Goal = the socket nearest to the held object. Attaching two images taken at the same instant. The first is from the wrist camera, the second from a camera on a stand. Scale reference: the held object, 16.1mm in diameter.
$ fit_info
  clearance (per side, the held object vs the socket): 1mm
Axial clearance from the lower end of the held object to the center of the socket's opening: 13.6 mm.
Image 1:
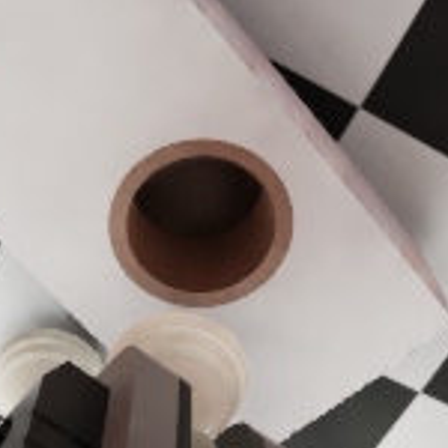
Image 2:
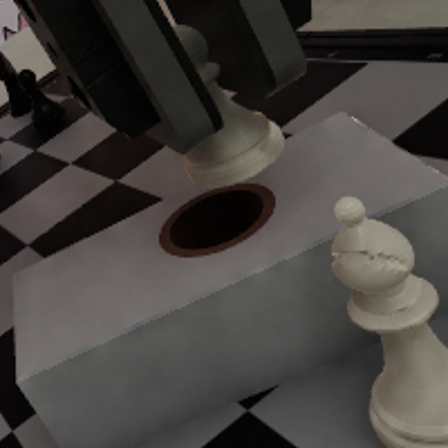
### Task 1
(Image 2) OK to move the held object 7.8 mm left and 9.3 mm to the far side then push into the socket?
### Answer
Yes. It's already straight, so go ahead.

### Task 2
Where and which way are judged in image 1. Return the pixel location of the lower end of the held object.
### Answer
(176, 370)

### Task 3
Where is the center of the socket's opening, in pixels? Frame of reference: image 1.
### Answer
(201, 226)

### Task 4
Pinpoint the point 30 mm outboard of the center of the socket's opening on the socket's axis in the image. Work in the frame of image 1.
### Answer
(212, 359)

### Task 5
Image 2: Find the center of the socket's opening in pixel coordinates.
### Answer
(214, 218)

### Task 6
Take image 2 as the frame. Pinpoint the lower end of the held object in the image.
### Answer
(237, 161)

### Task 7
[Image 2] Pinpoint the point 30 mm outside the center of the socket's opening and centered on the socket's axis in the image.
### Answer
(144, 84)

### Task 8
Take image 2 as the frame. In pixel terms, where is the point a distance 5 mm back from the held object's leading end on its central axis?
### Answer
(224, 137)

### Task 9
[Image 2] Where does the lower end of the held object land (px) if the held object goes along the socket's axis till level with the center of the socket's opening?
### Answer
(269, 224)

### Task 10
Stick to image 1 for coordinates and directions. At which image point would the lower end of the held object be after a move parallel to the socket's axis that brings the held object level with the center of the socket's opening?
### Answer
(175, 311)
